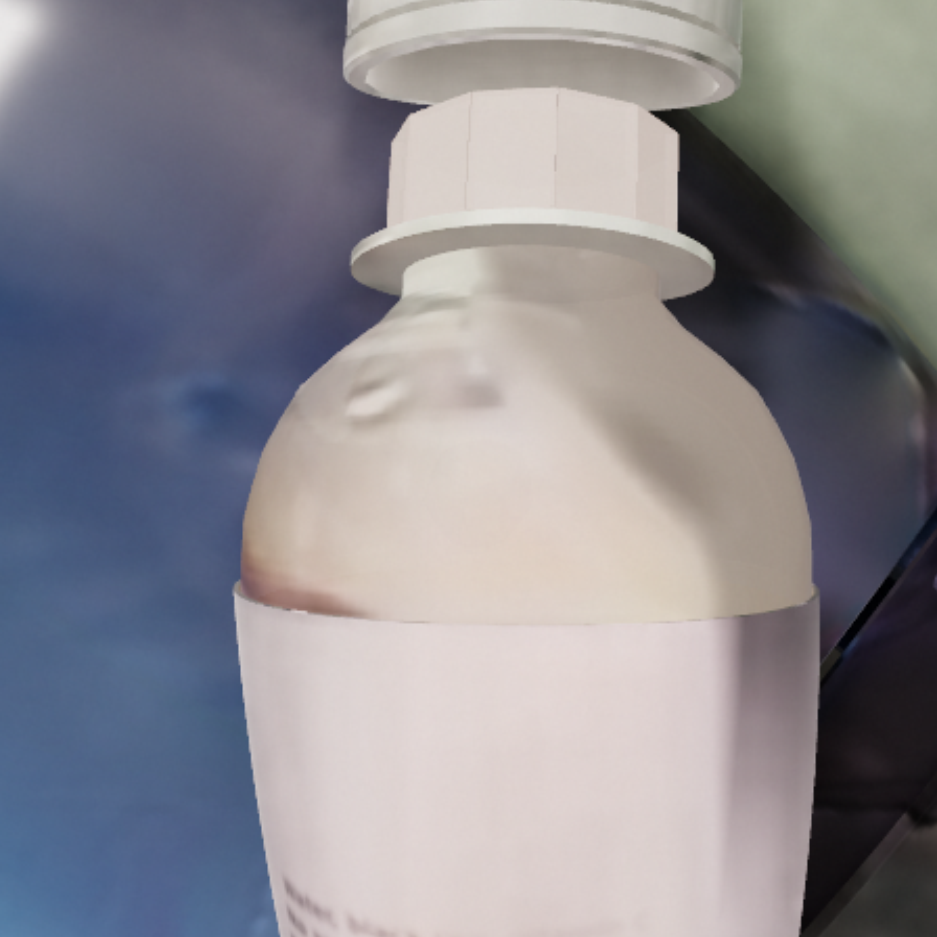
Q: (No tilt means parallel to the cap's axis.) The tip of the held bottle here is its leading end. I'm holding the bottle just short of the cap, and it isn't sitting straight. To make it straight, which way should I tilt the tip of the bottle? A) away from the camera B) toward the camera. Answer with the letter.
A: B

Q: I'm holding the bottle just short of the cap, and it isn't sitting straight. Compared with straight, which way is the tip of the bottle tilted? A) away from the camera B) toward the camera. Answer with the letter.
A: A

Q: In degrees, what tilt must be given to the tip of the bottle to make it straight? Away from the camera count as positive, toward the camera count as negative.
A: -15°

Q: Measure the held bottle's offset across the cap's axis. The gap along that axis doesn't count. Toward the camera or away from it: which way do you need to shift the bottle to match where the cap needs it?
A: Toward
